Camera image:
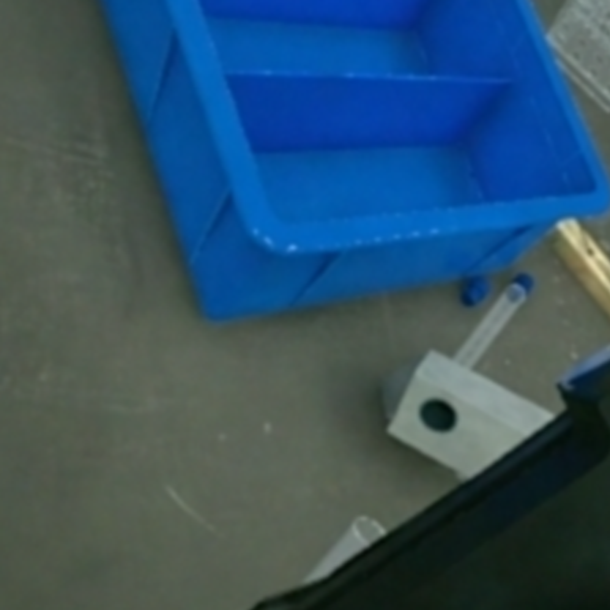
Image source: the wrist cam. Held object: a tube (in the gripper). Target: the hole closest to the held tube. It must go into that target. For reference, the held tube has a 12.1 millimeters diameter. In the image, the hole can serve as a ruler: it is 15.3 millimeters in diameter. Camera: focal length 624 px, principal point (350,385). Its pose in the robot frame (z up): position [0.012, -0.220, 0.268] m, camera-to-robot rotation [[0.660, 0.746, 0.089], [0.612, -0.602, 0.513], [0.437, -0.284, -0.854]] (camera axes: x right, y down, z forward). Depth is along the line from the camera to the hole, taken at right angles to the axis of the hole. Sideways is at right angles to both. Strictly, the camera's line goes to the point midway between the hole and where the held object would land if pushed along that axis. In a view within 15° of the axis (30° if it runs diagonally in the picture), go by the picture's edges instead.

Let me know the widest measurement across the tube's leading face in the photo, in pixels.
37 px
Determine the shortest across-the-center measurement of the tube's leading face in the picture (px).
22 px
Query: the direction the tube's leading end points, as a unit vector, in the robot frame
[0.07, 0.97, -0.22]
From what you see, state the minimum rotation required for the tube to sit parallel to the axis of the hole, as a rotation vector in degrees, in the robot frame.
[-9, 2, 4]
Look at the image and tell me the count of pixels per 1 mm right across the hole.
2.3
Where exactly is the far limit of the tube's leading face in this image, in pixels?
(364,541)
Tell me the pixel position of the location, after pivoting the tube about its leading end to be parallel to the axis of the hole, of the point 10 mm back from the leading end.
(357,552)
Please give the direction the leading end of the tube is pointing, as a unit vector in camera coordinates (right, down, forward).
[0.55, -0.47, 0.69]
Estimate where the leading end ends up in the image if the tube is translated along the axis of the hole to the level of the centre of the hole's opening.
(439,415)
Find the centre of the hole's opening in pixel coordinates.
(438,415)
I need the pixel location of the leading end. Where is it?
(369,532)
